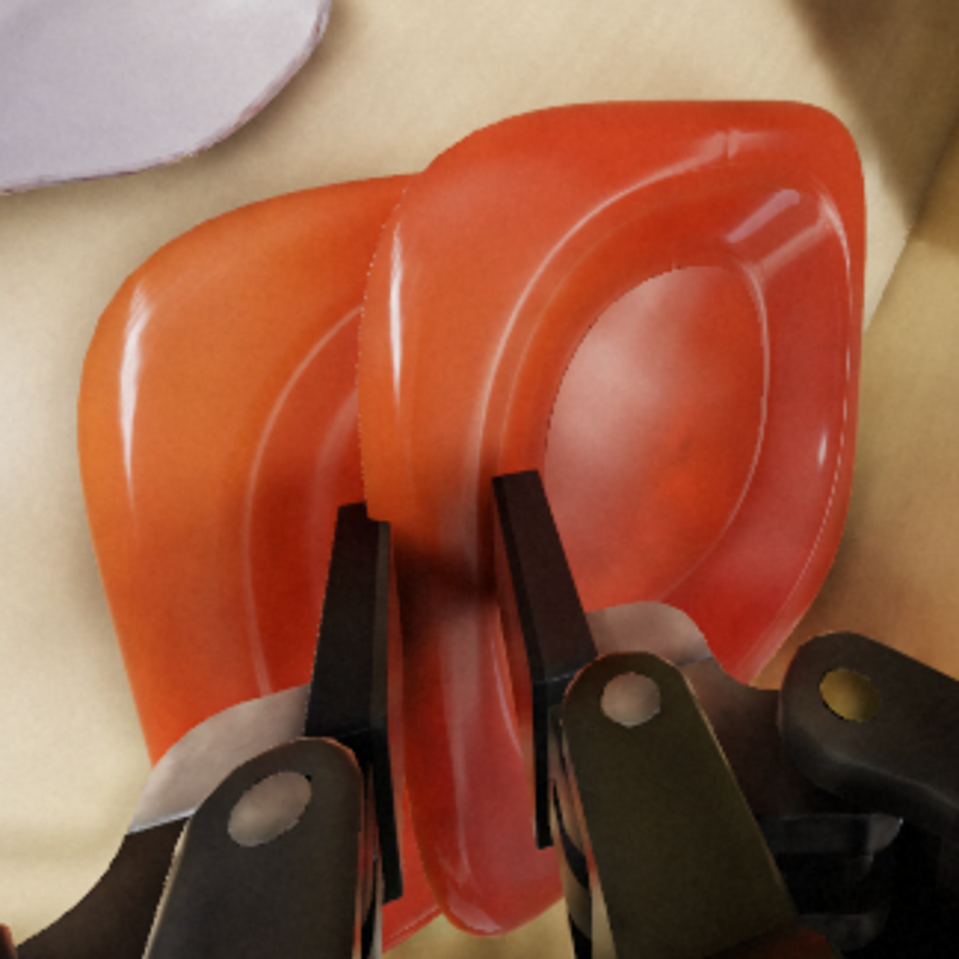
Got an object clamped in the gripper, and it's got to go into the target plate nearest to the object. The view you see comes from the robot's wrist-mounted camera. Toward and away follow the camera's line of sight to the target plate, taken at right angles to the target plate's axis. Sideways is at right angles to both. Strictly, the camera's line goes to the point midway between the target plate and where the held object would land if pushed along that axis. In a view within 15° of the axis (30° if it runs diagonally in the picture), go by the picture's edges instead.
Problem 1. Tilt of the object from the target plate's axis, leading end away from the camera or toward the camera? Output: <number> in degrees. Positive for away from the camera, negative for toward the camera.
-7
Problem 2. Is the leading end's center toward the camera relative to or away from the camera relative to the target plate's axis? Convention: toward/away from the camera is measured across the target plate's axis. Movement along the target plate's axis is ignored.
away
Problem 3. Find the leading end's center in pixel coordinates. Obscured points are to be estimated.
[671, 430]
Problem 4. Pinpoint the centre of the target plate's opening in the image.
[571, 506]
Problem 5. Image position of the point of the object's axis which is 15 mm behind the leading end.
[723, 450]
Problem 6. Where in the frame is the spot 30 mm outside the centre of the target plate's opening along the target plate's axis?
[658, 563]
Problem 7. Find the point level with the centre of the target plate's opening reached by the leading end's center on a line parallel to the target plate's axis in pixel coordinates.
[638, 416]
